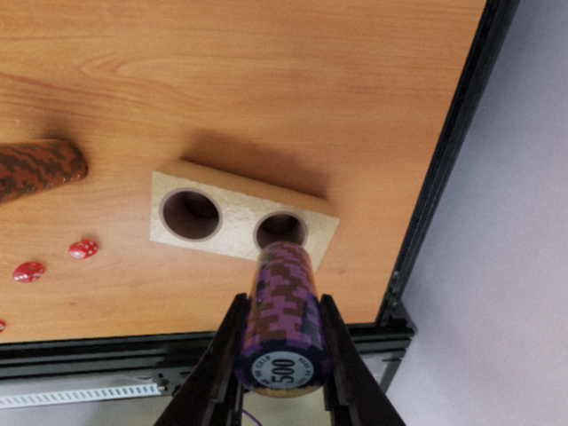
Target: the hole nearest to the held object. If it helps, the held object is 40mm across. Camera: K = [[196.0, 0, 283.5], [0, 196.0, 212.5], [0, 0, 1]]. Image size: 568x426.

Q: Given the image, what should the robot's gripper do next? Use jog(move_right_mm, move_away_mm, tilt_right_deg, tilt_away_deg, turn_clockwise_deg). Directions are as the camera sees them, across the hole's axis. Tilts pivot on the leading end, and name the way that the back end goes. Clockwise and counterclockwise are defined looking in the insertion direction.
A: jog(0.6, -1.8, 5, 2, 0)
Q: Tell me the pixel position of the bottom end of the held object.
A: (283, 264)
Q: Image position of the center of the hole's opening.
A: (280, 236)
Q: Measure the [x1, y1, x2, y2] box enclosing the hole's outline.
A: [256, 214, 304, 256]
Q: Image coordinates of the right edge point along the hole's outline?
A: (304, 232)
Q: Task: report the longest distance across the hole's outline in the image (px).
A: 49
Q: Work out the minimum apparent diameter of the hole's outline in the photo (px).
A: 42
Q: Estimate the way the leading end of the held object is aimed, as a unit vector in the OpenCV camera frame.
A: [0.01, -0.39, 0.92]
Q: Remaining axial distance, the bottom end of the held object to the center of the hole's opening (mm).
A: 36.9 mm
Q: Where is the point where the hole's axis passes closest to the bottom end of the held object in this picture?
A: (284, 262)
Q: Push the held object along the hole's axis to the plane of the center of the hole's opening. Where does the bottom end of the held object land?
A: (280, 238)
